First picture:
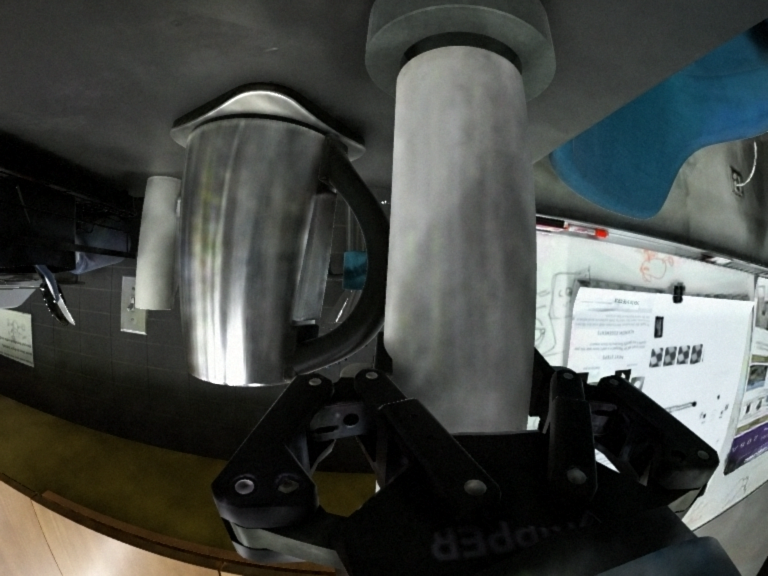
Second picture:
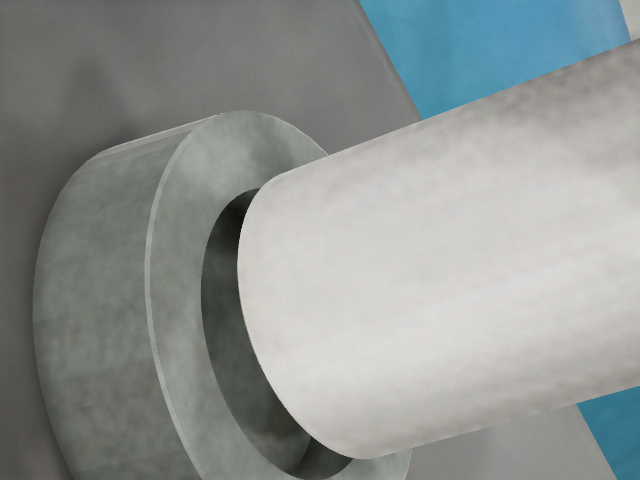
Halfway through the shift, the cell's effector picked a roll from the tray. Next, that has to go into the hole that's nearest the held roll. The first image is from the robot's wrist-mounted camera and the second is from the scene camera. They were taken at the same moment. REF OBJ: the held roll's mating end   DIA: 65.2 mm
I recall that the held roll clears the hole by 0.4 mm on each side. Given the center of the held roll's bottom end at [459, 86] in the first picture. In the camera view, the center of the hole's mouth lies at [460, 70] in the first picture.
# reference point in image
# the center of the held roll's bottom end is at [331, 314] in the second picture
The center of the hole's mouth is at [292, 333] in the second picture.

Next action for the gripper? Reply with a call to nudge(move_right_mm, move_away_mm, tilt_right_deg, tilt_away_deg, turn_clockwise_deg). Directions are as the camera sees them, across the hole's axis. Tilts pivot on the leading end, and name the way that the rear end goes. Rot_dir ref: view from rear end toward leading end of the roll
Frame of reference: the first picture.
nudge(0.8, 3.5, -2, 4, 0)
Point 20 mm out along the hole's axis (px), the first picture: [461, 100]
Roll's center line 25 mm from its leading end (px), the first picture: [461, 126]
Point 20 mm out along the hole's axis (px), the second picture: [366, 315]
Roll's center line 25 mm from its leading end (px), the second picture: [424, 283]
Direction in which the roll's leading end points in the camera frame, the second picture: [-0.78, 0.28, 0.56]
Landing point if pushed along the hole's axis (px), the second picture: [282, 326]
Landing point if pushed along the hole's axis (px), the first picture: [459, 66]

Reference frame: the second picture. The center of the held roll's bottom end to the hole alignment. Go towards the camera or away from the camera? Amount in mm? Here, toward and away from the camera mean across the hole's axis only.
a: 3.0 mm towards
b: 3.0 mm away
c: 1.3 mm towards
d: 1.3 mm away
b

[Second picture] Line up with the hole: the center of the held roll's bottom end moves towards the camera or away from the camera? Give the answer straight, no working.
Away
